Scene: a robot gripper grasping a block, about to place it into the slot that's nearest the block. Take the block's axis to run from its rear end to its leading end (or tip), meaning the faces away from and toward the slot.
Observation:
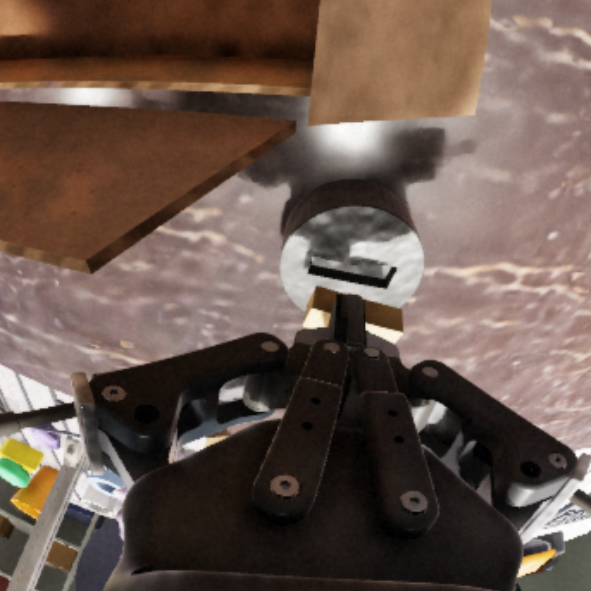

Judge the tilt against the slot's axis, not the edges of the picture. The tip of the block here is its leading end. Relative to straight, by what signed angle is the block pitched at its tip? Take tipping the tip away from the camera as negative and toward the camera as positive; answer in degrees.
+3.5°

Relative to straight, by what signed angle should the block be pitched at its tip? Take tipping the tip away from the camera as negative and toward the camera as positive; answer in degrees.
-3.5°

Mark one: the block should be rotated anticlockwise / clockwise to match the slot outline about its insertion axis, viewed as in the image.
anticlockwise

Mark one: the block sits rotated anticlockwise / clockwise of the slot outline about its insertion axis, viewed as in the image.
clockwise

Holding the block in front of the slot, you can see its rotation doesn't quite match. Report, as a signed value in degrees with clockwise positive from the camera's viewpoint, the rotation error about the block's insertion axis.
+3.3 degrees

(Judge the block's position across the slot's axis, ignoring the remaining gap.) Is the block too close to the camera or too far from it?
Too far

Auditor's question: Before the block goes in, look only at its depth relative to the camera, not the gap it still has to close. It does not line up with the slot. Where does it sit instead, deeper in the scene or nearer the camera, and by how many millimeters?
Deeper in the scene, 3.7 mm

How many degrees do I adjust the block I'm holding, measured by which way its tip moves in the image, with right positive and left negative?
-6.3°

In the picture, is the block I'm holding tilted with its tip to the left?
No
